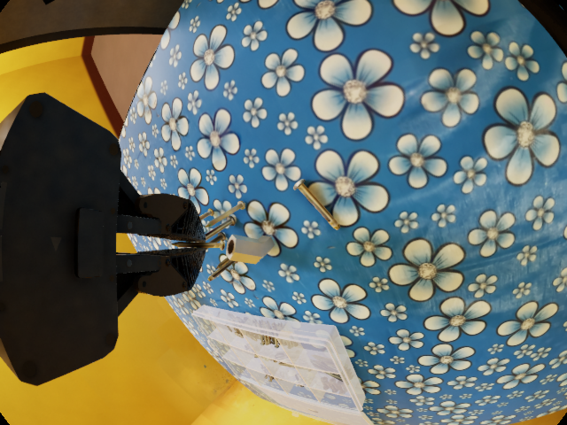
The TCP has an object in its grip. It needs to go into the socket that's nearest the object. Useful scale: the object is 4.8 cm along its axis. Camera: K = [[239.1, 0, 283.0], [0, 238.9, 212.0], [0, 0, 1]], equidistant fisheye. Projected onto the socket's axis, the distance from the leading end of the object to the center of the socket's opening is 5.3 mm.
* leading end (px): (224,245)
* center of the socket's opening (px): (230,246)
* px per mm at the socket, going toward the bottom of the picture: 1.1
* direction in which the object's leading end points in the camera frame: [0.83, 0.07, 0.55]
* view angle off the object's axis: 70.4°
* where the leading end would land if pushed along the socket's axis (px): (229,246)
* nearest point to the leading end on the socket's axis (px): (225,245)

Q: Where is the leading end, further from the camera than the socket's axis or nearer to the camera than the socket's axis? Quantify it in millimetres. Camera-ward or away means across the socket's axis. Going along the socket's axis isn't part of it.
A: Can't tell exactly from this view: somewhere between 1 mm nearer and 9 mm further. I'd look again from closer, or from another side.

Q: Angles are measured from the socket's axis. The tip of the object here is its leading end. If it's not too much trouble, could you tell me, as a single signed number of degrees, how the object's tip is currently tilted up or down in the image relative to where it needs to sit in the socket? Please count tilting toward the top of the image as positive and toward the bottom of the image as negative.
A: +9.4°

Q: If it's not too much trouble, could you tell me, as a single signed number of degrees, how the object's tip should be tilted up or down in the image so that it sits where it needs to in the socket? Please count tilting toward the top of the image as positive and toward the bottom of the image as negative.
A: -9.4°
